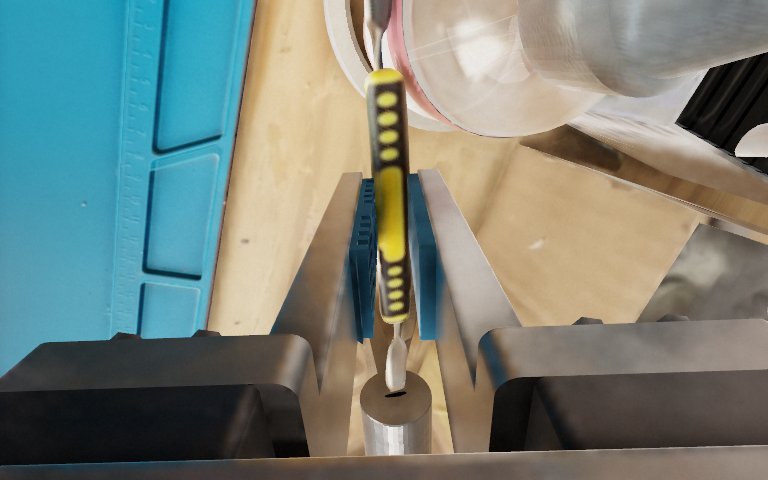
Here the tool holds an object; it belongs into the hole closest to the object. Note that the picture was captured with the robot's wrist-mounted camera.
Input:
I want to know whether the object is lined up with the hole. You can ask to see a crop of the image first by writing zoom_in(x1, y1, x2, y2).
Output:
zoom_in(330, 280, 480, 430)
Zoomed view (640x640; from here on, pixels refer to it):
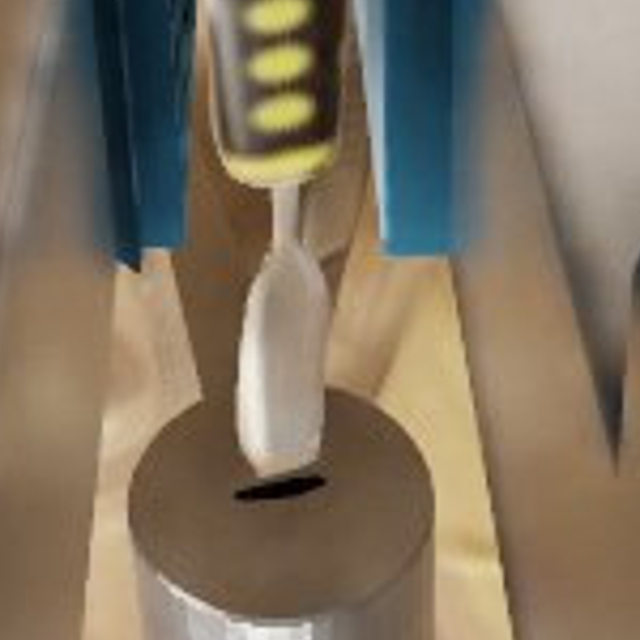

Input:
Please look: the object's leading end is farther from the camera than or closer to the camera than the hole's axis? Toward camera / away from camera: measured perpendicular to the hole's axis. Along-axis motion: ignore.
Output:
closer

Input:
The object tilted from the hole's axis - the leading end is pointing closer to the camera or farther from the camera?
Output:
farther

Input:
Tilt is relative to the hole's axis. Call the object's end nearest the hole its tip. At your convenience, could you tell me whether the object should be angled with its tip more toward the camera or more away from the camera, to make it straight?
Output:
Toward
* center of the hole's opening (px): [280, 490]
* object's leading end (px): [285, 469]
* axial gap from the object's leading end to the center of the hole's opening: 8.0 mm
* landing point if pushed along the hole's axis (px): [288, 532]
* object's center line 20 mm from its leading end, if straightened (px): [276, 298]
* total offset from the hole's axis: 5.1 mm
